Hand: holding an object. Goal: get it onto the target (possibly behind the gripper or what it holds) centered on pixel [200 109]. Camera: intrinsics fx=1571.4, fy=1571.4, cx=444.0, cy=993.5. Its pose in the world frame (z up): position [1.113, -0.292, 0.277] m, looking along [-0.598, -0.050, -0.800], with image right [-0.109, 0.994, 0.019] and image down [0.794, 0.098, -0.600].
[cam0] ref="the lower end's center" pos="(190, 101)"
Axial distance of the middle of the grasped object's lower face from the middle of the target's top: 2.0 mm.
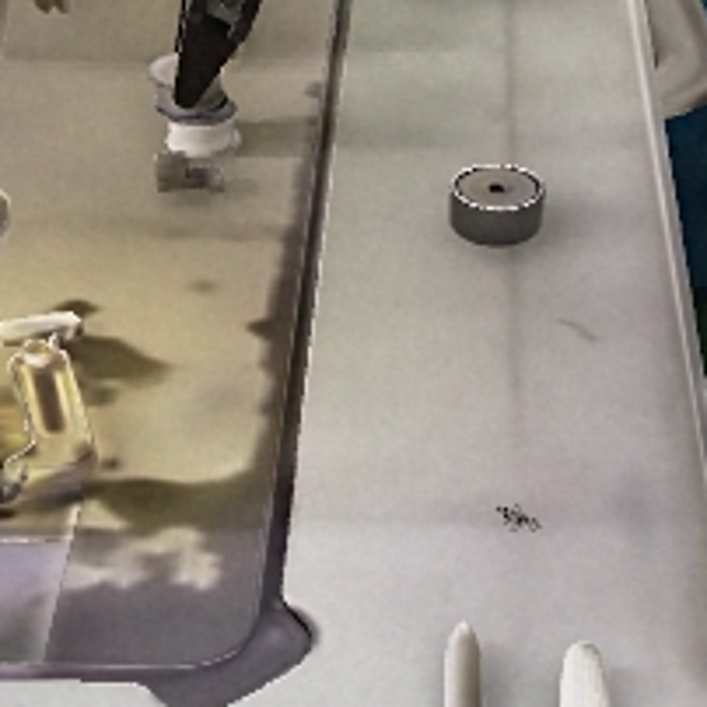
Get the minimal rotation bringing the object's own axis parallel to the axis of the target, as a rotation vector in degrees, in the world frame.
[-1, -2, 0]
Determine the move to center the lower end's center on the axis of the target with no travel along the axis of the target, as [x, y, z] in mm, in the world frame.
[0.2, 3.5, 0.0]
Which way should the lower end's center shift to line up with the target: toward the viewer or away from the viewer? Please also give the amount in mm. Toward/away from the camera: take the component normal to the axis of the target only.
Can't tell exactly from this view: somewhere between 3.0 mm toward and 8.0 mm away. A closer look or another angle would help.
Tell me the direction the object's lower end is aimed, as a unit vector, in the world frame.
[-0.03, 0.03, -1.00]
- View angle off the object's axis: 65.3°
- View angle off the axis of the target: 66.3°
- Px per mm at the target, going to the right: 2.9
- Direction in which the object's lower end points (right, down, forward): [0.01, 0.58, 0.82]
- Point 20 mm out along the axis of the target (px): (194, 46)
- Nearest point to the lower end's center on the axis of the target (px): (199, 102)
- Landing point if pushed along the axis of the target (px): (190, 108)
